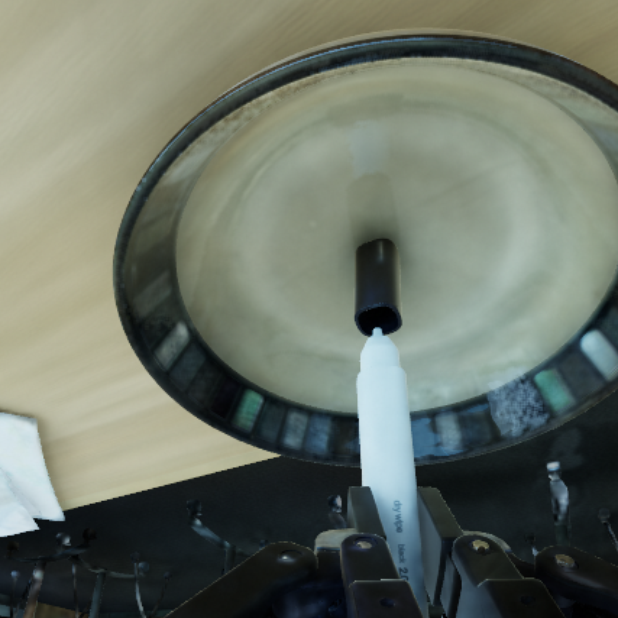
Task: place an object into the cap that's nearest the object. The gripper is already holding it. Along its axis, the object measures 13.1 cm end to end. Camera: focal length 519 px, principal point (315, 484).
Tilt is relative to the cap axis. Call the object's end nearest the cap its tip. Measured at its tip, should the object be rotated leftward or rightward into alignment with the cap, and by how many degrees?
Rightward, 2°

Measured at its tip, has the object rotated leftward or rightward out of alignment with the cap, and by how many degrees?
Leftward, 2°

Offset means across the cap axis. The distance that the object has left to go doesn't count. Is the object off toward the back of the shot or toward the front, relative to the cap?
Toward the back
